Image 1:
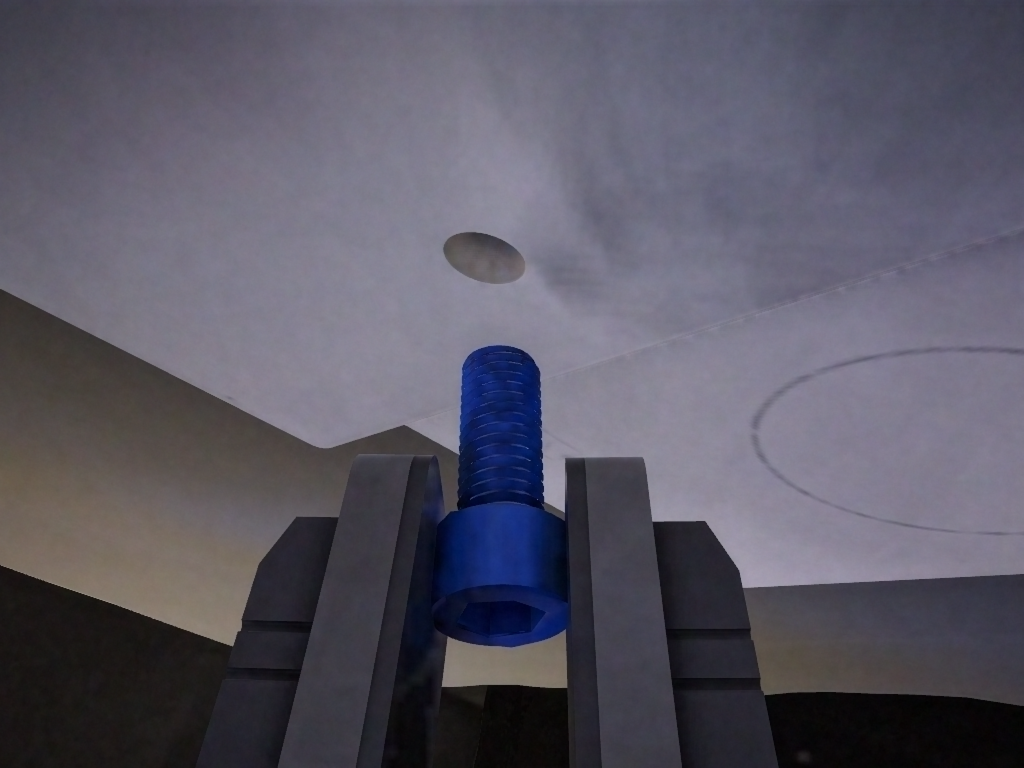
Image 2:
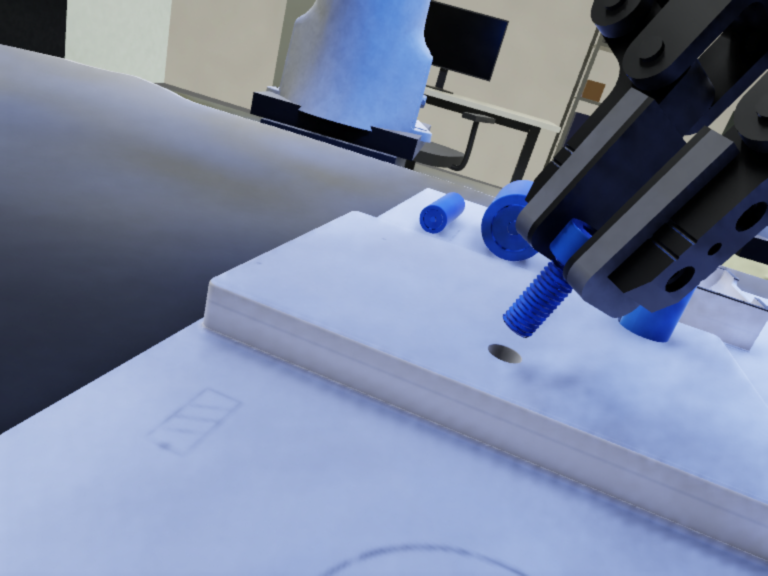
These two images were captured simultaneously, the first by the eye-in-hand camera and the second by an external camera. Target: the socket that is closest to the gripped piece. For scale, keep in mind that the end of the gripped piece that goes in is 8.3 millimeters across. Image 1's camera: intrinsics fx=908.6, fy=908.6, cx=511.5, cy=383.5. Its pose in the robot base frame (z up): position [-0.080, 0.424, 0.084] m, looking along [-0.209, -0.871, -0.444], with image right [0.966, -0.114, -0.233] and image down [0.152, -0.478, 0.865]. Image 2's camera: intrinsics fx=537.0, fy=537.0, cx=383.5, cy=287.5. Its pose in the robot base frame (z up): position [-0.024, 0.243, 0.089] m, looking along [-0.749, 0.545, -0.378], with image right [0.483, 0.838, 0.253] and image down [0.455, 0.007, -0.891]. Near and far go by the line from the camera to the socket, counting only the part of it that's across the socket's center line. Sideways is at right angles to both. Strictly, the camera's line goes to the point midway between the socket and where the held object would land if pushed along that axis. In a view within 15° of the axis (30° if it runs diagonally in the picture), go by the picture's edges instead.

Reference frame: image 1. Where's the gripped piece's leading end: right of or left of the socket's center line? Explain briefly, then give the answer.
Leading end at (501, 369), socket at (484, 259)
Gap along the axis ≈ 10.5 mm
Pushed straight in, it lands at (523, 289)
Its miss has a component of 46.1 px right
Scale that way ≈ 9.08 px/mm
Offset = 46.1 / 9.08 = 5.1 mm
=> right

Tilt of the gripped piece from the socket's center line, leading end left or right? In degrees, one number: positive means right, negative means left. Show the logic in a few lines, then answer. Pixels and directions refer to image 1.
Leading end at (501, 369)
20 mm back along its center line: (502, 534)
If it were straight, that would be at (452, 546)
The difference has a component of 42.4 px right
At about 10.49 px/mm, that's 42.4 / 10.49 = 4.0 mm
Its rear end leans asin(4.0 / 20) = 12° that way, so its leading end points left
=> -12

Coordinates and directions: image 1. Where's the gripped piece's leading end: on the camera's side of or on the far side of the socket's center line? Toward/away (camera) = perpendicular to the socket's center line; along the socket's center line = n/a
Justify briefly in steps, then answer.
Image 1: leading end at (501, 369), socket at (484, 259)
Image 2: leading end at (515, 326), socket at (504, 353)
Let g be the gap along the axis, d the offset away from image 1's camera, and s the offset to the right in image 1
s ≈ 5.1 mm
In image 1 it looks 10.6 mm out along the axis: 0.84 g + 0.55 d - 0.02 s = 10.6
In image 2 it looks 7.0 mm out along the axis: 0.91 g - 0.24 d - 0.34 s = 7.0
Solving: g = 10.5 mm, d = 3.4 mm
=> far side

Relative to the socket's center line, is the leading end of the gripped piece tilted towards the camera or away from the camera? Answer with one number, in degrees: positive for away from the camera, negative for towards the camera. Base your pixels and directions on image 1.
14
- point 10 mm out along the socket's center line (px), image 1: (460, 337)
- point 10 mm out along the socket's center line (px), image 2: (518, 319)
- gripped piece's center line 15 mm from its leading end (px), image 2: (556, 281)
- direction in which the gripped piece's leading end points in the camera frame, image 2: [-0.51, 0.73, 0.46]
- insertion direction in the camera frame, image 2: [-0.25, 0.89, 0.38]
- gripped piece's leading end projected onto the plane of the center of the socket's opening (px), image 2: (501, 362)

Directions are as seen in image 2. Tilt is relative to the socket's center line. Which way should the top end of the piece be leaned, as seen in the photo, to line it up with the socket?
Left

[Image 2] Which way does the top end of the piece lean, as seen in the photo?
Right

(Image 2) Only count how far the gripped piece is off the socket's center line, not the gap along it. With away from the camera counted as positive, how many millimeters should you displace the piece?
6.2 mm

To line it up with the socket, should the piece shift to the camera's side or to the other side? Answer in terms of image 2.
the other side
